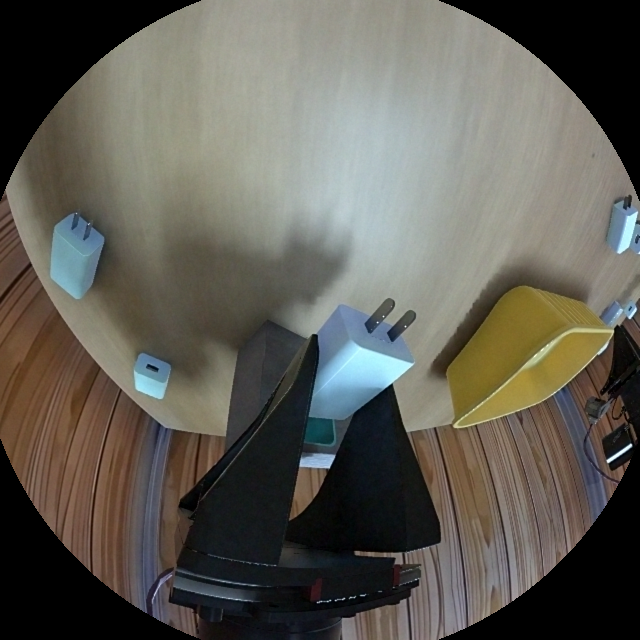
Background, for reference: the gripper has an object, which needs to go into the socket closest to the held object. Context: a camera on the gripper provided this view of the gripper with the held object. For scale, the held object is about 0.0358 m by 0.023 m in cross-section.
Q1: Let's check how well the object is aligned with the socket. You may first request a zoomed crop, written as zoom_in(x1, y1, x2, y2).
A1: zoom_in(150, 220, 520, 590)
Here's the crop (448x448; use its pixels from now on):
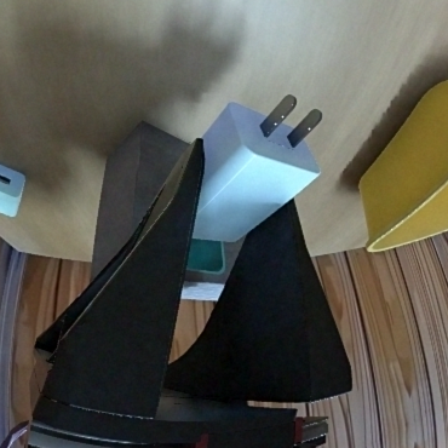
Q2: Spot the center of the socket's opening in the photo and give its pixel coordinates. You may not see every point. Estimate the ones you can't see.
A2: (191, 241)
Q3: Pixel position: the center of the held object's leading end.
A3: (200, 215)
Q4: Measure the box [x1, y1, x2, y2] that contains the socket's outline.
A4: [155, 204, 223, 272]
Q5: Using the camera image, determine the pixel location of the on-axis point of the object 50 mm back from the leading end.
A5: (282, 133)
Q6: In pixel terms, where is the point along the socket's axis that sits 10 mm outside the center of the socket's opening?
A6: (204, 235)
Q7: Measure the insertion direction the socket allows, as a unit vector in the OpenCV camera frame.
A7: [-0.66, 0.55, 0.51]
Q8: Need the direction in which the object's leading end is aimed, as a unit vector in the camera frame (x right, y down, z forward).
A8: [-0.53, 0.69, 0.50]
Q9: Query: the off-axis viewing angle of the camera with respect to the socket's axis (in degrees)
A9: 43 degrees
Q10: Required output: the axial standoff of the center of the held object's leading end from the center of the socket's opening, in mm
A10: 25 mm
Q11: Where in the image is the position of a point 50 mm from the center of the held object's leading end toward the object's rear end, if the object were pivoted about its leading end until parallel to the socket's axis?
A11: (302, 155)
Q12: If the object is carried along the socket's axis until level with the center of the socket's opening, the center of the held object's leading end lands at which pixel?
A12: (165, 233)
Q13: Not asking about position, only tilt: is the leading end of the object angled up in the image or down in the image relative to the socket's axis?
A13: down
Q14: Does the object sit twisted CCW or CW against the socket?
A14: It sits twisted 3° CCW.
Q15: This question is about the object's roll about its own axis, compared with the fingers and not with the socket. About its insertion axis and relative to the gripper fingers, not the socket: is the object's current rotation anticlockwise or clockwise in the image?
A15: anticlockwise
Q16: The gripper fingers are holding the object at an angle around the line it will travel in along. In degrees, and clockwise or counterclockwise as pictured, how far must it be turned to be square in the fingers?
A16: 14 degrees, clockwise
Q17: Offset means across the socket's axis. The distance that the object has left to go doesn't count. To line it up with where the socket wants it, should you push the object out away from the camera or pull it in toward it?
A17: Push out
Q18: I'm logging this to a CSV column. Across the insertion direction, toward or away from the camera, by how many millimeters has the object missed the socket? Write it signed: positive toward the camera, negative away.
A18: 13
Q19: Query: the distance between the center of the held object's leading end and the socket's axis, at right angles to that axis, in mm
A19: 16 mm
